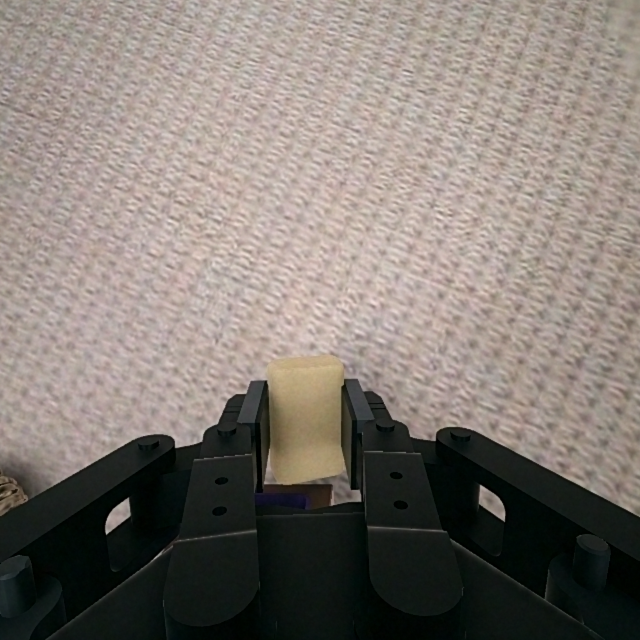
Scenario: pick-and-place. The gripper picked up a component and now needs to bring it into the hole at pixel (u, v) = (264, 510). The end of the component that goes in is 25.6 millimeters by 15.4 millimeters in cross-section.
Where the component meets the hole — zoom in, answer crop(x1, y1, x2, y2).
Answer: crop(140, 280, 450, 590)
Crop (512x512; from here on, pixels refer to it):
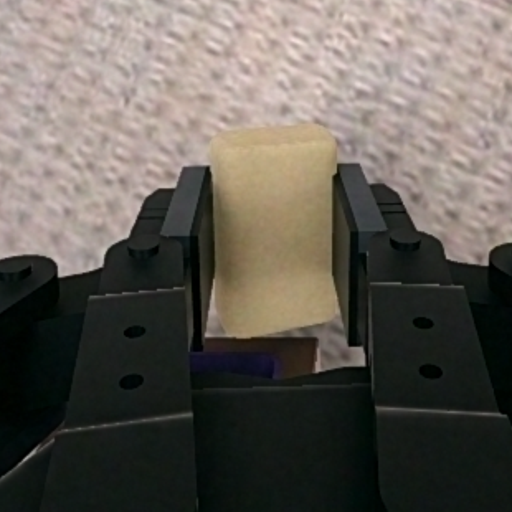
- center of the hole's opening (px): (204, 380)
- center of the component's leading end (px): (275, 315)
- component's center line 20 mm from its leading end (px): (274, 231)
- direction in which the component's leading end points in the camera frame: [0.00, 0.98, 0.22]
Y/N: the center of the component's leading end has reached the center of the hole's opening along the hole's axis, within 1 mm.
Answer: no
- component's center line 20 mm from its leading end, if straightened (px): (269, 230)
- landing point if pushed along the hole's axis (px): (277, 340)
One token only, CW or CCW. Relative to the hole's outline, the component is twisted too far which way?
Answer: CCW
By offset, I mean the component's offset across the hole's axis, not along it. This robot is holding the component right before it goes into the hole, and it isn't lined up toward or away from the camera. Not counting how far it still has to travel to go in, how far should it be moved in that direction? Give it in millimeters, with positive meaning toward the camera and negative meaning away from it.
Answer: +10.8 mm
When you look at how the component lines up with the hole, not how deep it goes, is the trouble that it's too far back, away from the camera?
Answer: Yes
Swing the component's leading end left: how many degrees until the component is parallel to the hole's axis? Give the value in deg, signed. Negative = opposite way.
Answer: -3
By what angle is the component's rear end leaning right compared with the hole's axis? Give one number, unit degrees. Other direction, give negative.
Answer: 3
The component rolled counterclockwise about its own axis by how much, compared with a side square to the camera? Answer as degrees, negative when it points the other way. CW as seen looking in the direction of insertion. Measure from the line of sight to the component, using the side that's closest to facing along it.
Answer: 16
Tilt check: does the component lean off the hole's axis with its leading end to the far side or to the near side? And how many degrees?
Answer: 2° to the far side
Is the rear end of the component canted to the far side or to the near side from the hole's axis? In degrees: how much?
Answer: 2° to the near side
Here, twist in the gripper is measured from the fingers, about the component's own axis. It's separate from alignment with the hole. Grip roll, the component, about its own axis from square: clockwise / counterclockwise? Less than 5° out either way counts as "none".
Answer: counterclockwise
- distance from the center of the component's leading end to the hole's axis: 19.4 mm
